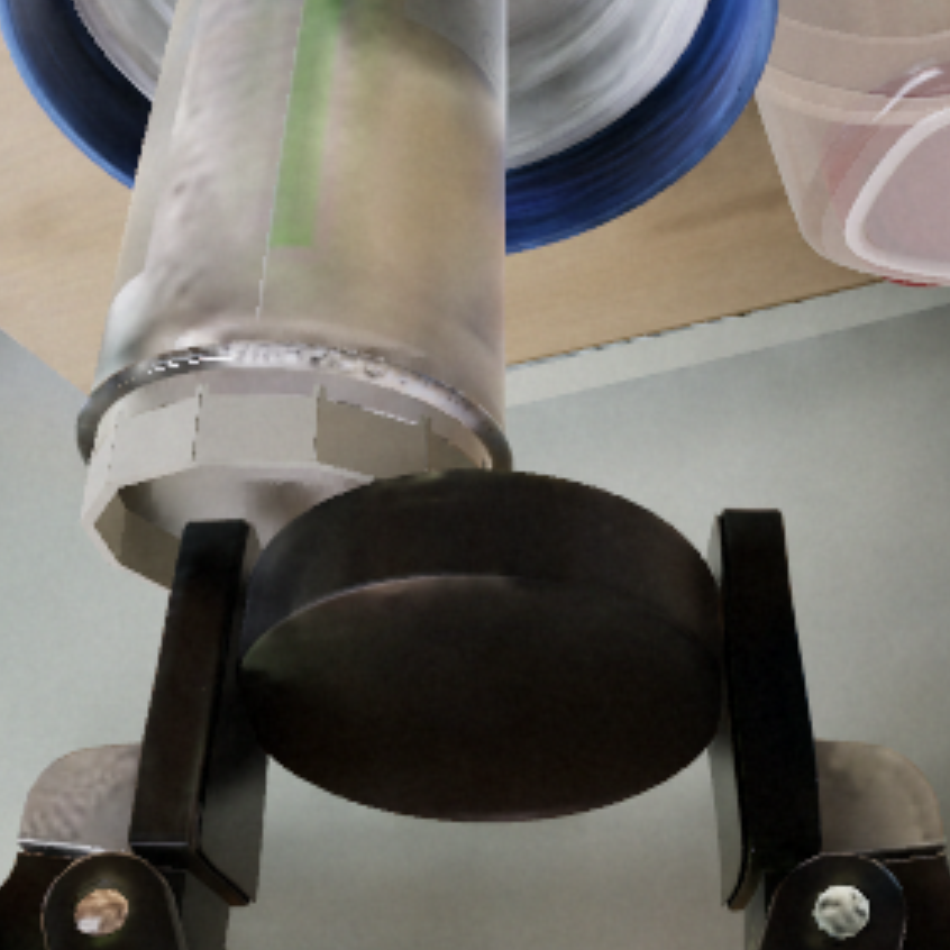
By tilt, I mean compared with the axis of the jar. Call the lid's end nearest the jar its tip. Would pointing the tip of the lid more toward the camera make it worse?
No
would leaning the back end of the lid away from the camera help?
yes
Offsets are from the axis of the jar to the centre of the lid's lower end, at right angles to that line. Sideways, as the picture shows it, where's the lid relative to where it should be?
Too far right
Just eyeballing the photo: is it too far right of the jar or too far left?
It's too far right.
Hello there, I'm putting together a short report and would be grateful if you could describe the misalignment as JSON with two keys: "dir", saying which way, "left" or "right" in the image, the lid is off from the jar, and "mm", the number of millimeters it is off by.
{"dir": "right", "mm": 21.5}
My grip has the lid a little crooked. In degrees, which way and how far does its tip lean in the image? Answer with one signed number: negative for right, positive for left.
-2°
